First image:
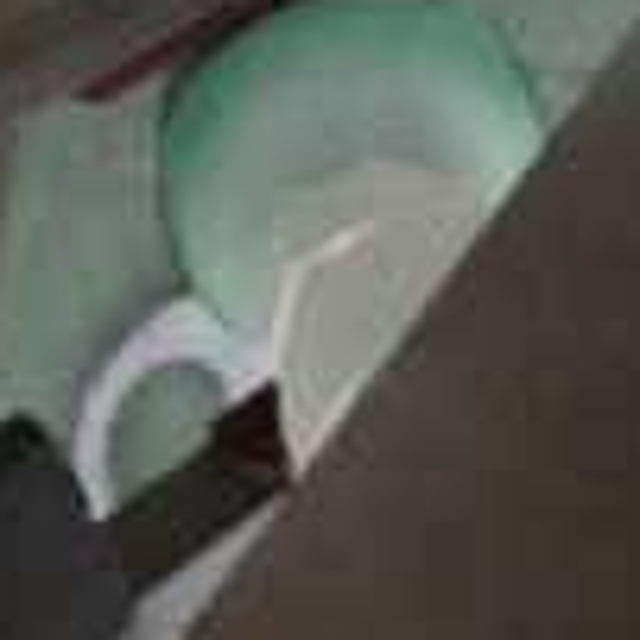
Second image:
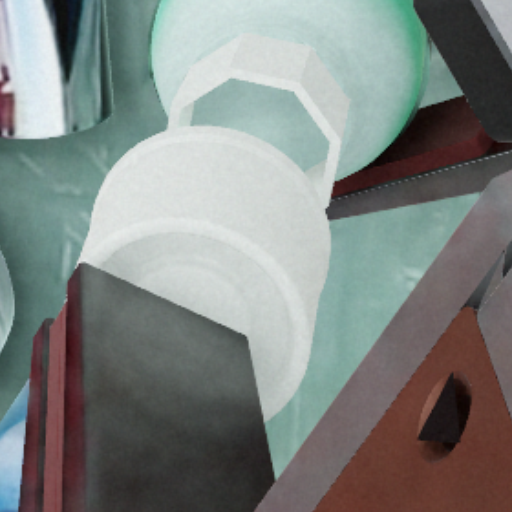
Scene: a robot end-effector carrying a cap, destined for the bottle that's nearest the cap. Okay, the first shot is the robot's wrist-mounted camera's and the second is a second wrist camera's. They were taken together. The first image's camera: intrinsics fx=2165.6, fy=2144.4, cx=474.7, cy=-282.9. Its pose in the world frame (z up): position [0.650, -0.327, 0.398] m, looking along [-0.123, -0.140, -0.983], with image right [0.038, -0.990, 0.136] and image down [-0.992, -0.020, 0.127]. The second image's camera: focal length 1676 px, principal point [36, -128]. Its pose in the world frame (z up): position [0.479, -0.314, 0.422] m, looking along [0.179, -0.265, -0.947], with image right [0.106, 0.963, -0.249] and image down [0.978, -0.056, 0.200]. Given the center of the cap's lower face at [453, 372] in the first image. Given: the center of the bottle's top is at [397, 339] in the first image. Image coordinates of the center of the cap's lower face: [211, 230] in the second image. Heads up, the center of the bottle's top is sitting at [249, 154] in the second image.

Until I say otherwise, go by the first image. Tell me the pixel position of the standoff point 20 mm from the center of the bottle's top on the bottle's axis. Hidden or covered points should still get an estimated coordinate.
[420, 432]
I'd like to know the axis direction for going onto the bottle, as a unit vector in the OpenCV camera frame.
[-0.14, -0.13, 0.98]
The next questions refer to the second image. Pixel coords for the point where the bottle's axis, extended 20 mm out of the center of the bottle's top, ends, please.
[229, 210]
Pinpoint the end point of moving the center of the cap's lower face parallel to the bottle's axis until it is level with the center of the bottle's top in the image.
[229, 182]
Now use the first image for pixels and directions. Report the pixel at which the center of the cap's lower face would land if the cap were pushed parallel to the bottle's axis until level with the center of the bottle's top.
[431, 297]
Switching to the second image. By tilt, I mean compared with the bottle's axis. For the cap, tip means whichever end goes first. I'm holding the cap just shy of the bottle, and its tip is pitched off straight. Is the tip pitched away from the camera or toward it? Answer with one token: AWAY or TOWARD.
TOWARD
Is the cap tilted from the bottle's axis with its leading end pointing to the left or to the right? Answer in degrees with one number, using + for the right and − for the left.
-2.7
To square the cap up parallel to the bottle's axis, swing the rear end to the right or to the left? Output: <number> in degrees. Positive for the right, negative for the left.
-2.7
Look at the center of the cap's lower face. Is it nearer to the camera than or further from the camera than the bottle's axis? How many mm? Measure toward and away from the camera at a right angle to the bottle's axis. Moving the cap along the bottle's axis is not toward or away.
Further, 5.1 mm
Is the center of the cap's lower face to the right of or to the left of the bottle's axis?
Left
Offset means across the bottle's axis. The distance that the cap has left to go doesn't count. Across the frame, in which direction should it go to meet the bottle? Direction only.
right
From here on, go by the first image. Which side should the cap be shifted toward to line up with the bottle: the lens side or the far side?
the far side
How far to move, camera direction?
3.1 mm away from the camera.
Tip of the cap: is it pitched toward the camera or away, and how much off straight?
Away, 3.9°
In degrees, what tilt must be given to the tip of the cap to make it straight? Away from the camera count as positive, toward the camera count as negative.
-3.9°
